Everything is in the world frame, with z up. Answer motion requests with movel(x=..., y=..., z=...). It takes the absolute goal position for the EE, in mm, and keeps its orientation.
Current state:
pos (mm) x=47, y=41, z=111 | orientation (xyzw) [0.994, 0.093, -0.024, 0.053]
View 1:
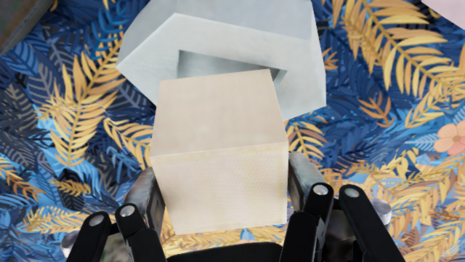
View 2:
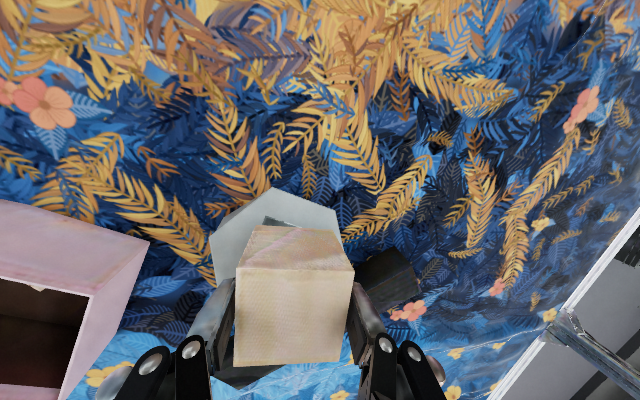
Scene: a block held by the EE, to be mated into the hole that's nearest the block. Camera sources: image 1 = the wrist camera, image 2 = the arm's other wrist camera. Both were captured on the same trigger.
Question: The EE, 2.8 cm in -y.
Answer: movel(x=47, y=13, z=111)
